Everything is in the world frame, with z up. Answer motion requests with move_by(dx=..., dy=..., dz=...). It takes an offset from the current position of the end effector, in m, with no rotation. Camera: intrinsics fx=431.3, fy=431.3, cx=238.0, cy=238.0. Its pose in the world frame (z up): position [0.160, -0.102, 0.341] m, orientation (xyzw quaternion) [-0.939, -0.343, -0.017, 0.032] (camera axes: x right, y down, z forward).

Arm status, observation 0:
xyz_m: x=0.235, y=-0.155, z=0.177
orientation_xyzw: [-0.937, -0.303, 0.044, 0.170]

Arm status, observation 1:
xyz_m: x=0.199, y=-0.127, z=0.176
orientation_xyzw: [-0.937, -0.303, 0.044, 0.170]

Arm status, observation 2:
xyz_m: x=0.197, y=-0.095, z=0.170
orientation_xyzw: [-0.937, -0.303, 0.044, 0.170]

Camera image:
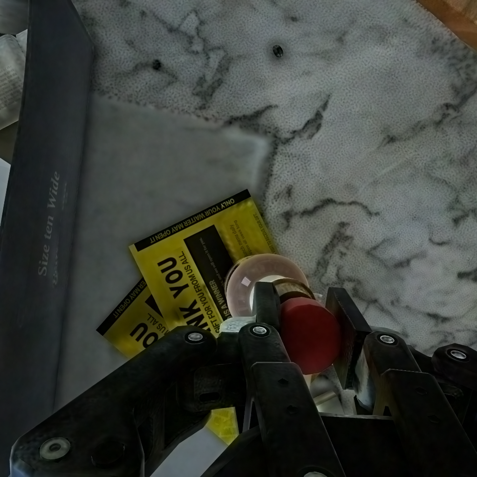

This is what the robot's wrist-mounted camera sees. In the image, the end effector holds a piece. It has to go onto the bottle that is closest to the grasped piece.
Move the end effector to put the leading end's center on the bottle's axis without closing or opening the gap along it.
move_by(dx=-0.004, dy=0.003, dz=0.000)
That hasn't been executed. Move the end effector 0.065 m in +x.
move_by(dx=0.065, dy=0.000, dz=0.000)
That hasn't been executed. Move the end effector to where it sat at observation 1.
move_by(dx=0.002, dy=-0.032, dz=0.006)
